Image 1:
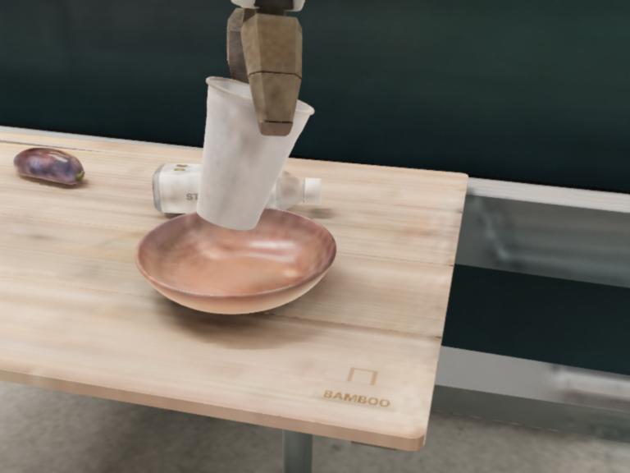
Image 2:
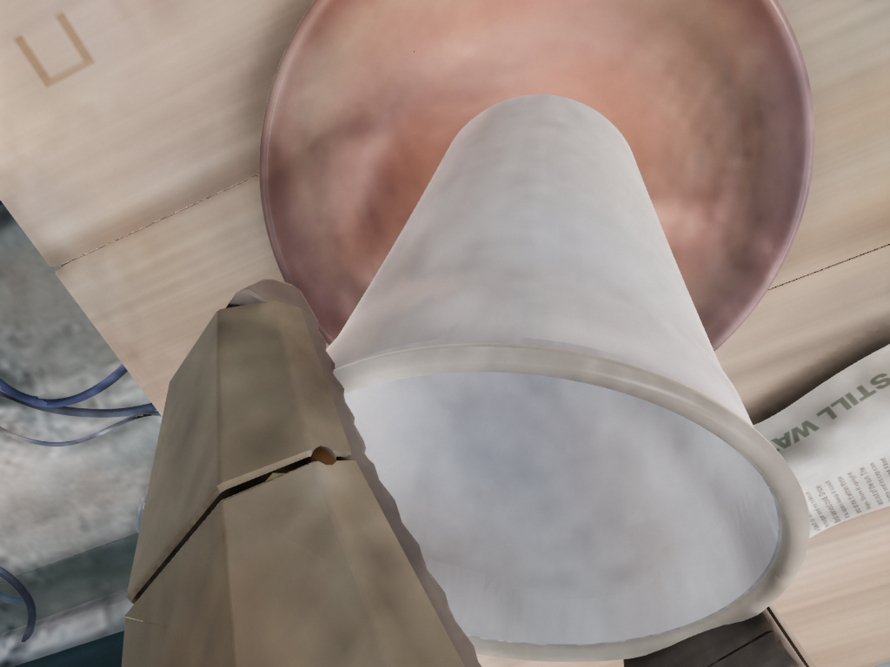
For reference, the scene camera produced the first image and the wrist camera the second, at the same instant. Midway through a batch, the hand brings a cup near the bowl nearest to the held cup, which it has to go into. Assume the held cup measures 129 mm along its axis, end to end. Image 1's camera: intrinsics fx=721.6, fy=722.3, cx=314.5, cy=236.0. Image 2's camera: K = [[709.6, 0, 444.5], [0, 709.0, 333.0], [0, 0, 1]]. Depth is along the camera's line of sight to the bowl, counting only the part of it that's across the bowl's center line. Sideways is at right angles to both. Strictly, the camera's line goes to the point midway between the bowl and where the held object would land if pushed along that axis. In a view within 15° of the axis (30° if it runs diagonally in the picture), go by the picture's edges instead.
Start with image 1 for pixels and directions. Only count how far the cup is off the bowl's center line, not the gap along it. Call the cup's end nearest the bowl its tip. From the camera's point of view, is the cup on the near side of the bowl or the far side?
The near side.
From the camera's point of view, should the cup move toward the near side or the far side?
Toward the far side.
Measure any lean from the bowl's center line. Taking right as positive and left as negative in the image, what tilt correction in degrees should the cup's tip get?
17.3°
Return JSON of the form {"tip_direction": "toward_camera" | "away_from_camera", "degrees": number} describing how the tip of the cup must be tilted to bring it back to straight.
{"tip_direction": "away_from_camera", "degrees": 6.3}
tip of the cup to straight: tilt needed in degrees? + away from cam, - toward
+6.3°
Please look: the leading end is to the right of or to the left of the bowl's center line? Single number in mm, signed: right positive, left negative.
-9.3
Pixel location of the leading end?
[226, 218]
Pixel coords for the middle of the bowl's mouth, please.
[236, 245]
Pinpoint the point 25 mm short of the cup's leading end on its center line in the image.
[232, 194]
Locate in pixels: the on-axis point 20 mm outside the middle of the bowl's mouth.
[235, 227]
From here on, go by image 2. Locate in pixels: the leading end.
[537, 183]
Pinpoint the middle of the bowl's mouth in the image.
[534, 201]
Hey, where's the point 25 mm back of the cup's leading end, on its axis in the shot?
[533, 229]
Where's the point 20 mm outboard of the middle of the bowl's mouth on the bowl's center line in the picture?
[541, 218]
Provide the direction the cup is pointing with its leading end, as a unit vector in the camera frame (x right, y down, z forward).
[0.14, -0.69, 0.71]
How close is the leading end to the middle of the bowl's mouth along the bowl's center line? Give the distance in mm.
38.8 mm
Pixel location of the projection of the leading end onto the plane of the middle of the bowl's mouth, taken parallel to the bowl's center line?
[524, 154]
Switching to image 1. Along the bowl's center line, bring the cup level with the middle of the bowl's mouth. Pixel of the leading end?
[228, 252]
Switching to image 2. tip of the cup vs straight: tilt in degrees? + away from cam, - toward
-12.0°
